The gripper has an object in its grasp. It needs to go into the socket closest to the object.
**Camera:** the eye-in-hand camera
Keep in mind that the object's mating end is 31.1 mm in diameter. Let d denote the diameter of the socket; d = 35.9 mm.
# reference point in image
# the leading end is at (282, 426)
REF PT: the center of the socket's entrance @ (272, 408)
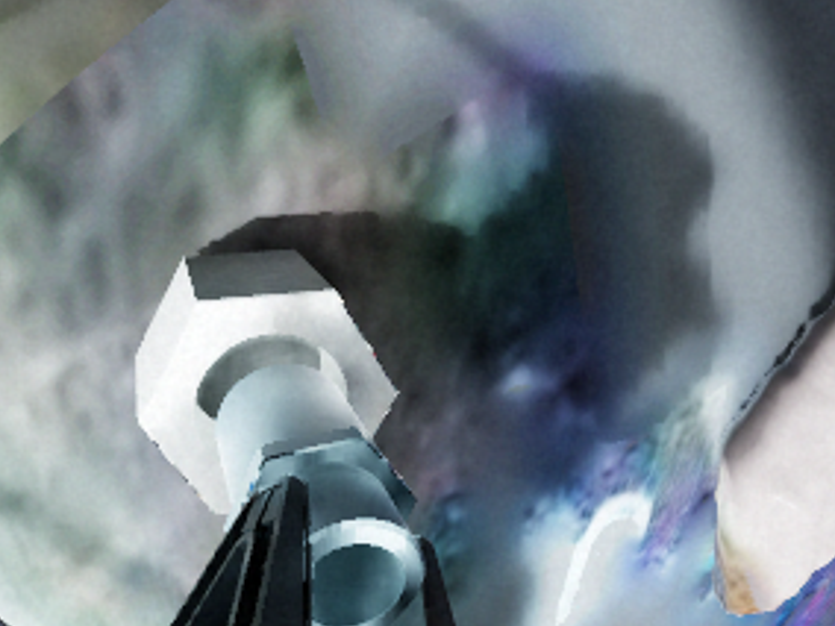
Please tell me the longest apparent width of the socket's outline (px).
156 px
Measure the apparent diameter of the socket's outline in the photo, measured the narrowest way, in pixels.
141 px
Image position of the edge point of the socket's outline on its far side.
(300, 469)
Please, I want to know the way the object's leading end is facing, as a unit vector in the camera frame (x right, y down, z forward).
[-0.27, -0.33, 0.90]
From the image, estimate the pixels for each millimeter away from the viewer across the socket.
3.9
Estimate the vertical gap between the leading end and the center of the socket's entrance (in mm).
1.1 mm
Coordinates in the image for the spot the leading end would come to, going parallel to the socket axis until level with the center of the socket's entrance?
(282, 424)
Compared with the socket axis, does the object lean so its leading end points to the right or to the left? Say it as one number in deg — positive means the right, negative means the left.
0.8
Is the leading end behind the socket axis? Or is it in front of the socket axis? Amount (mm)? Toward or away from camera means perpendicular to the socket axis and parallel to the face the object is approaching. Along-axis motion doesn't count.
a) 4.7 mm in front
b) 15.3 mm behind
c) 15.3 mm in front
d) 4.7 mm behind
d
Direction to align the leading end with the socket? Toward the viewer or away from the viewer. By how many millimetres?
Toward, 4.7 mm
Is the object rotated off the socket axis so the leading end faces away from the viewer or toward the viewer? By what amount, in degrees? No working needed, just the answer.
Toward, 0.1°
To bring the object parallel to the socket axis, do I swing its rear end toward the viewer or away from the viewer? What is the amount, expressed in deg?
Toward, 0.1°
